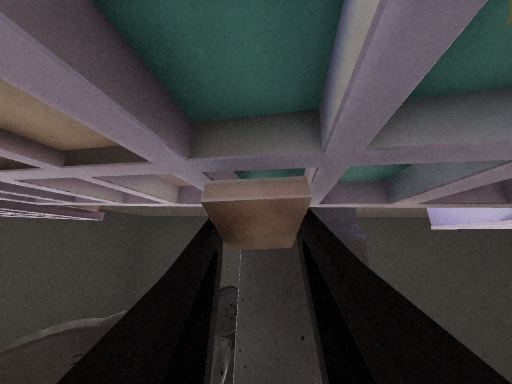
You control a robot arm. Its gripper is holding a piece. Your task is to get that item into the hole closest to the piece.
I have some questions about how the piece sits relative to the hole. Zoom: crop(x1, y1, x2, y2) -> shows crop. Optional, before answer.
crop(150, 50, 420, 320)
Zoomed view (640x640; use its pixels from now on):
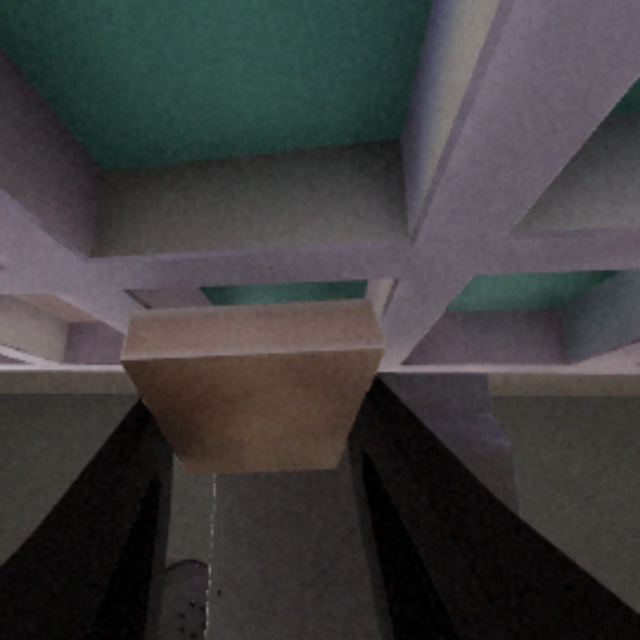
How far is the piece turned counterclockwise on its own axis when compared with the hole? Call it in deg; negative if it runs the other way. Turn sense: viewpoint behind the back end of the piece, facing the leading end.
-8
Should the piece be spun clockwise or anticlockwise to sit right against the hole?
anticlockwise
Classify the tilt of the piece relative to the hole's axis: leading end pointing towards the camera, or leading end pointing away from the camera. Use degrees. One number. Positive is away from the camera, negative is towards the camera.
+21
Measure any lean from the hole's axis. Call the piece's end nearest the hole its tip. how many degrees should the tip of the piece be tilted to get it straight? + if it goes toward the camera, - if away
+21°
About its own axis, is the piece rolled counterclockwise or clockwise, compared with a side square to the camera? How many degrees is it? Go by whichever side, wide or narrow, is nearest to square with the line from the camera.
Counterclockwise, 1°
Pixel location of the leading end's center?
x=256, y=385
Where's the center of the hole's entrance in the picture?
x=276, y=336
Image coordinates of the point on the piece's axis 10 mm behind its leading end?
x=257, y=430
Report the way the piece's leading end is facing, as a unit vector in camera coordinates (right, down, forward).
[-0.02, -0.80, 0.59]
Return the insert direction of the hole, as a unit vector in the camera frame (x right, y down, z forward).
[0.04, -0.96, 0.27]
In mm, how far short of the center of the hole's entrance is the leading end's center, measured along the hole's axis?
10.7 mm
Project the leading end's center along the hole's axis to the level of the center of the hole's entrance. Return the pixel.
x=257, y=336
